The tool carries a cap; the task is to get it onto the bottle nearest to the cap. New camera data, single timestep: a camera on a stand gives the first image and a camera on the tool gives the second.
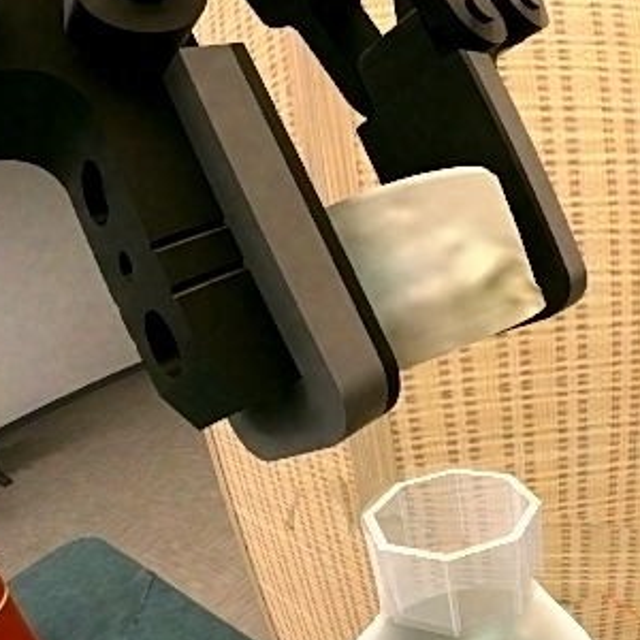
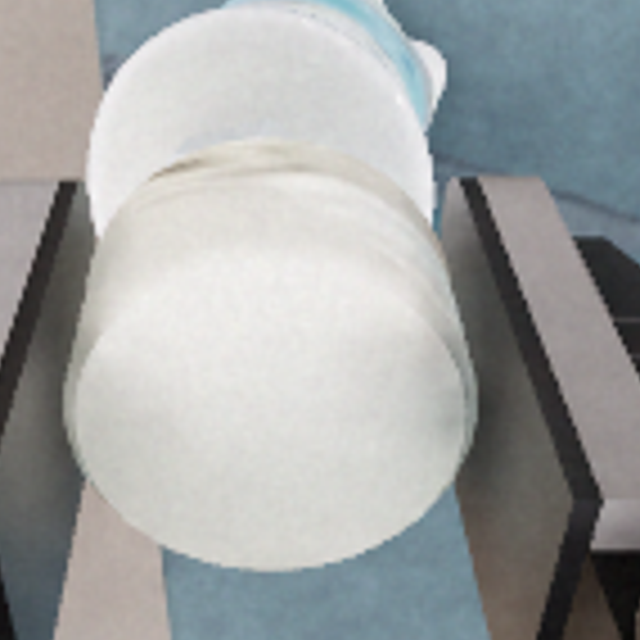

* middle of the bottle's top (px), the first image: (450, 508)
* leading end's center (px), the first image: (417, 344)
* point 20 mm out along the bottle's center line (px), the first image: (433, 376)
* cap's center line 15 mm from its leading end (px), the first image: (373, 227)
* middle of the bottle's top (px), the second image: (240, 251)
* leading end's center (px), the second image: (267, 306)
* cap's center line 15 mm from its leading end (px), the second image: (268, 413)
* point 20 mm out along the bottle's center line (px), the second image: (221, 309)
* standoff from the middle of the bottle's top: 0.0257 m
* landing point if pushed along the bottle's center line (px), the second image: (282, 231)
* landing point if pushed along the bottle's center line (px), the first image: (442, 527)
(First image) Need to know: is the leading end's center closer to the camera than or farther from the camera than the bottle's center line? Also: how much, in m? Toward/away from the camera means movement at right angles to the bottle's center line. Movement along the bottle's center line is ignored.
closer, 0.0051 m
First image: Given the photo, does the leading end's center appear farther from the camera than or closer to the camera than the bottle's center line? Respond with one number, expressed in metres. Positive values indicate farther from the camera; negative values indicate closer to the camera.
-0.0051
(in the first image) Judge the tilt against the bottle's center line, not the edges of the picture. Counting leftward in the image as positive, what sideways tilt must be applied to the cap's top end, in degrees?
-12°
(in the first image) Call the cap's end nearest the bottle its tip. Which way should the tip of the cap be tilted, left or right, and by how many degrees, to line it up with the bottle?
Left, 12 degrees
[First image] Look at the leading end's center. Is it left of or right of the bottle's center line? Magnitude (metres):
left, 0.0015 m
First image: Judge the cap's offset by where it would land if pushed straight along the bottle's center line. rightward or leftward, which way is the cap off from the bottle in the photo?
leftward
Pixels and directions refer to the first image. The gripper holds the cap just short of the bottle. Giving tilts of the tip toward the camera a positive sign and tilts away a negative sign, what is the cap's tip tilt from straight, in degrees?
+6°
